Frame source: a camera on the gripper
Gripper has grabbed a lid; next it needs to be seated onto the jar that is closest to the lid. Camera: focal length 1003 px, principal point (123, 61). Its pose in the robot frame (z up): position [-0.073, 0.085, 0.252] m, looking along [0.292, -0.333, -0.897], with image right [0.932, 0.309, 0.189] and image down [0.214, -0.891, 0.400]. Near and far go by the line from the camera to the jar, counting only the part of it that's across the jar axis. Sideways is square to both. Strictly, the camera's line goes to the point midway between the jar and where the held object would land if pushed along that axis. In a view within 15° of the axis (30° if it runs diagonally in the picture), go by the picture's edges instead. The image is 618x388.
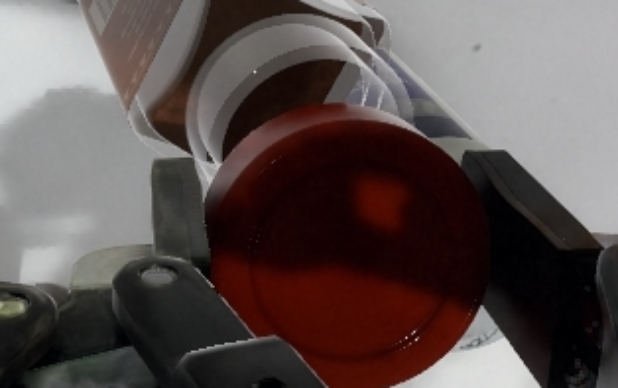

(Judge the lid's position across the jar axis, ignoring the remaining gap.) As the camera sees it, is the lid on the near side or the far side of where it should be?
the far side

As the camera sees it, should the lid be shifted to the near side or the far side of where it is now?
the near side

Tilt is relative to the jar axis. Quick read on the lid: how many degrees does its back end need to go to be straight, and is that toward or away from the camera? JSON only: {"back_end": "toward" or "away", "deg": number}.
{"back_end": "away", "deg": 19}

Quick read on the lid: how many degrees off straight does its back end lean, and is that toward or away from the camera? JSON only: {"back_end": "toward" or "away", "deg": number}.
{"back_end": "toward", "deg": 19}

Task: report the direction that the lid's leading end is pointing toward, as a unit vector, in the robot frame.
[0.25, -0.21, -0.95]

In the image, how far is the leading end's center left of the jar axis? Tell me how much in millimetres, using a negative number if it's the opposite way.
6

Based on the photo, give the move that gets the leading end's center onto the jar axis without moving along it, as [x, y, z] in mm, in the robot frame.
[-1.6, 8.6, 0.0]

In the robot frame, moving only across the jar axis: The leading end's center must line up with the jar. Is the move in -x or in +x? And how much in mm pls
-x, 2 mm
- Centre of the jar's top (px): (312, 146)
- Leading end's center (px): (331, 233)
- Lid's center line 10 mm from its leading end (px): (345, 253)
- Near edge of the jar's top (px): (258, 68)
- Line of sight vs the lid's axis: 22°
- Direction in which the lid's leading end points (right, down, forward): [-0.01, -0.14, 0.99]

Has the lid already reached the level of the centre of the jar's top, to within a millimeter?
No
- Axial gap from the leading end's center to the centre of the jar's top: 14 mm
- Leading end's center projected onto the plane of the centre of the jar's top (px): (301, 189)
